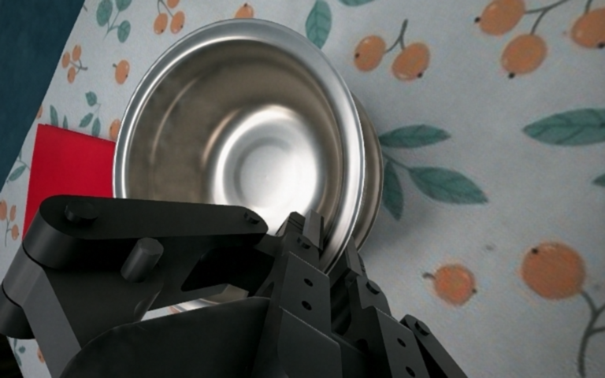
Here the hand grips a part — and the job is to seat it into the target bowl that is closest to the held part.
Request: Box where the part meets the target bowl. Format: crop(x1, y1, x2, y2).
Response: crop(160, 0, 500, 340)
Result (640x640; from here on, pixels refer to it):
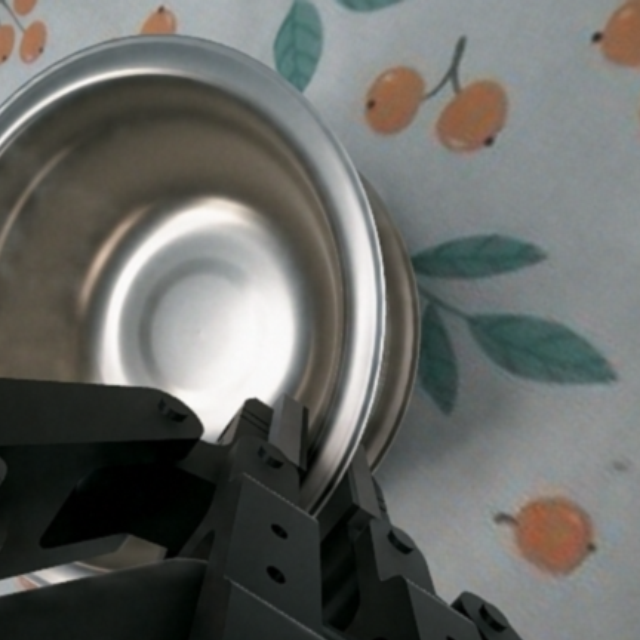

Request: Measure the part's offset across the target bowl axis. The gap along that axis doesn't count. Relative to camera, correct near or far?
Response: Far

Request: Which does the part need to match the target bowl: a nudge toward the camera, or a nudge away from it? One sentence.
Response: It needs a nudge away from the camera.

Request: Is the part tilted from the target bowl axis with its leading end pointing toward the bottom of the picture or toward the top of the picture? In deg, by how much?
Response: Down, 1°

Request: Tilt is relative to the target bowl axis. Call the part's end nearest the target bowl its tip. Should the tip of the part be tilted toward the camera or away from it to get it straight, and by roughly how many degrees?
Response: Toward the camera, 6°

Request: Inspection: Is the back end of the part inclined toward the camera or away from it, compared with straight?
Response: The back end is inclined 6° toward the camera.
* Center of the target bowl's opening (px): (216, 335)
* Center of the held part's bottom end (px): (203, 332)
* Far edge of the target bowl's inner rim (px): (83, 321)
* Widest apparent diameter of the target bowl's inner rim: 376 px
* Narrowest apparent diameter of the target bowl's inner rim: 309 px
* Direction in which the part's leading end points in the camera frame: [0.42, 0.04, 0.91]
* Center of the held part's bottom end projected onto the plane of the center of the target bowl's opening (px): (233, 335)
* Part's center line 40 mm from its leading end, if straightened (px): (105, 321)
